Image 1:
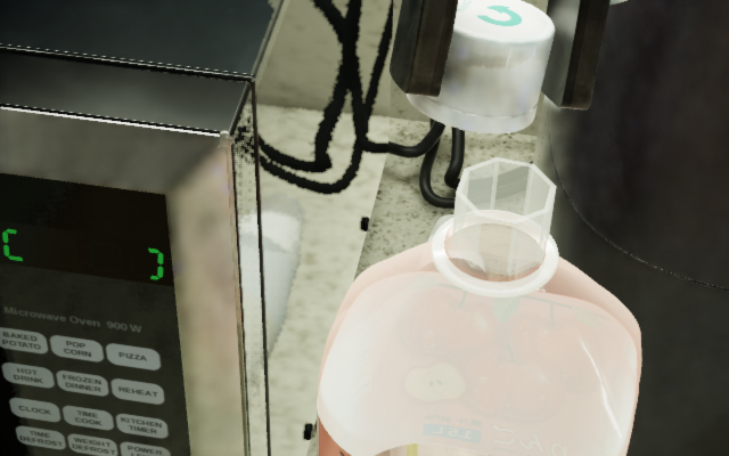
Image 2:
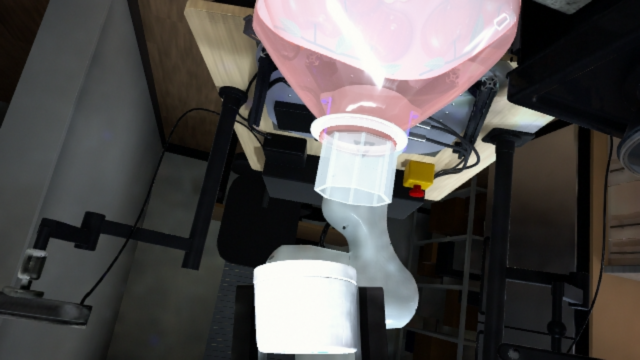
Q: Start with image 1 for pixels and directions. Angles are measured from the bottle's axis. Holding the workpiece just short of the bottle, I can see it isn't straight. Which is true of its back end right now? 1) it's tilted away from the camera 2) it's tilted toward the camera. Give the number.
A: 1
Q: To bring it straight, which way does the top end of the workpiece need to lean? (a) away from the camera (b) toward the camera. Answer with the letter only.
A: b
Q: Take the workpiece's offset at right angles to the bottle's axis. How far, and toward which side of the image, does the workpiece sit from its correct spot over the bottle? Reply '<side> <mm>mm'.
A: left 11.0mm
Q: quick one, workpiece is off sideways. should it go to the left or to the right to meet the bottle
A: to the right
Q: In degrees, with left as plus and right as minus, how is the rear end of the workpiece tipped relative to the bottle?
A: -7°
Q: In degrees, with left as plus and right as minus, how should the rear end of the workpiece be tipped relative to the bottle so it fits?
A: +7°
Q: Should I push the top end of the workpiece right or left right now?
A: Left
